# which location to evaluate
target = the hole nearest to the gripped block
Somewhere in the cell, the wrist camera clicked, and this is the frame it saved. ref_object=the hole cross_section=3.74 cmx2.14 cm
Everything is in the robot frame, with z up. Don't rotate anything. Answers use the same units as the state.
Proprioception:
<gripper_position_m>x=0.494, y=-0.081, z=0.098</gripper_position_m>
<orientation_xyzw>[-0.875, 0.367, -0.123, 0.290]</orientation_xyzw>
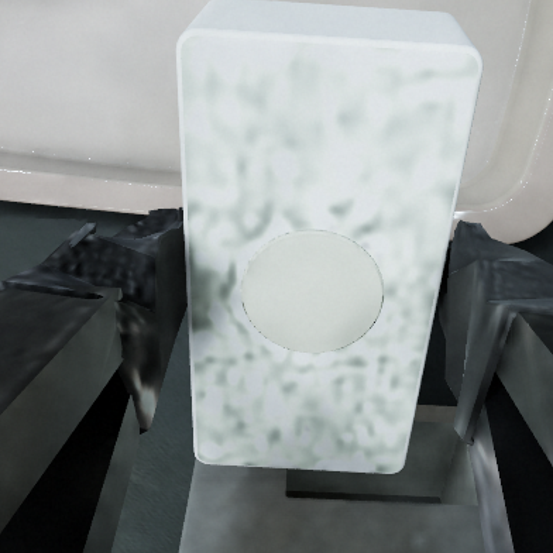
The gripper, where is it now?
x=0.494, y=-0.081, z=0.098
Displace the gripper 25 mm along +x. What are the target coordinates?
x=0.519, y=-0.081, z=0.098
